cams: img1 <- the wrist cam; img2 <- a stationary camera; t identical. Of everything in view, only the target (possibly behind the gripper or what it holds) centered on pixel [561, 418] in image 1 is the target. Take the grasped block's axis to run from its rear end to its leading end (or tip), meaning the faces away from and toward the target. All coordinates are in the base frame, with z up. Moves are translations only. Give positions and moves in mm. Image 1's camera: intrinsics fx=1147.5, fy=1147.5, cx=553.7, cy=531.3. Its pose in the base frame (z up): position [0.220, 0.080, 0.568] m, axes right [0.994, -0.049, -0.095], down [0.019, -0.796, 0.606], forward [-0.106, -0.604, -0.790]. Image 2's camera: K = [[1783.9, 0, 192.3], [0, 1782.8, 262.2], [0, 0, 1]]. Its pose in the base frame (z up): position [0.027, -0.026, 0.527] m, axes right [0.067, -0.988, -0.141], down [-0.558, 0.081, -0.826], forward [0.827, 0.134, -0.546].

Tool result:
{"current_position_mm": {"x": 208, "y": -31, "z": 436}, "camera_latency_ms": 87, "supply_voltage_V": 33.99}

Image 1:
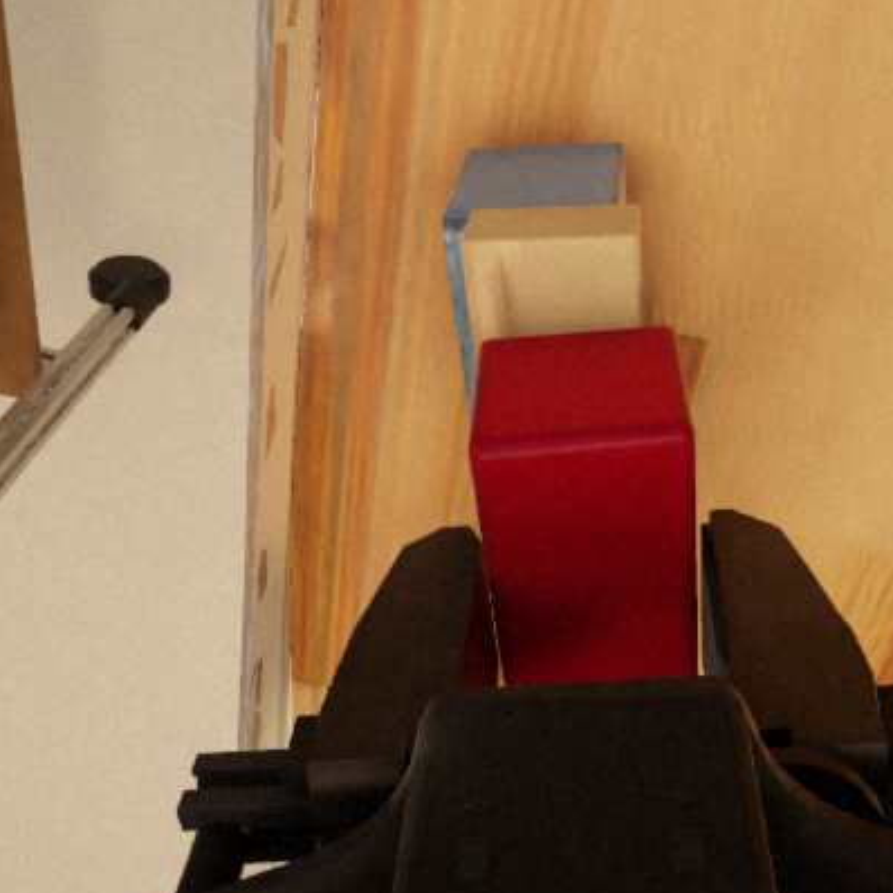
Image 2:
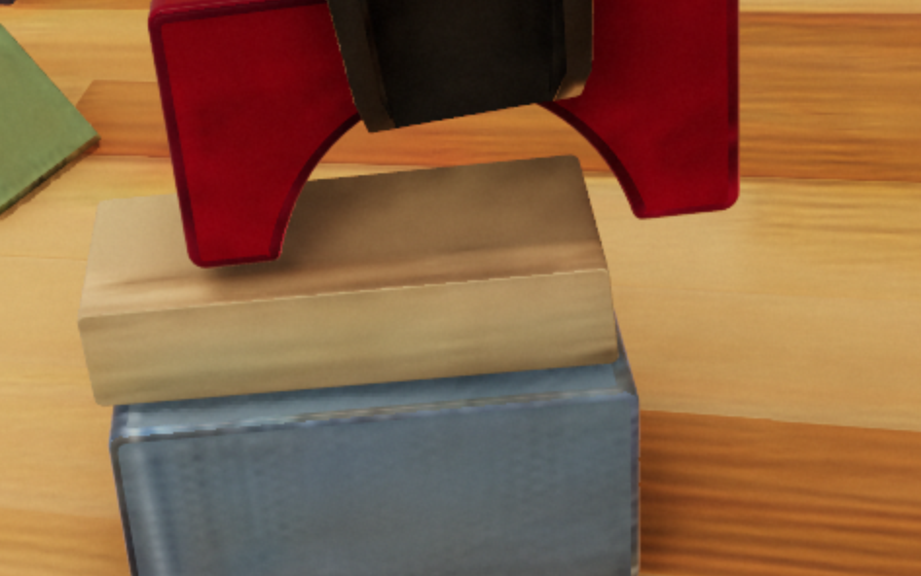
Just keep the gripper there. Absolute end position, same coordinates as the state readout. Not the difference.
{"x": 208, "y": -31, "z": 436}
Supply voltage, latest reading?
33.99 V
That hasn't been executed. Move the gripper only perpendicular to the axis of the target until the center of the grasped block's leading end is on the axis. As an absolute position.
{"x": 204, "y": -17, "z": 436}
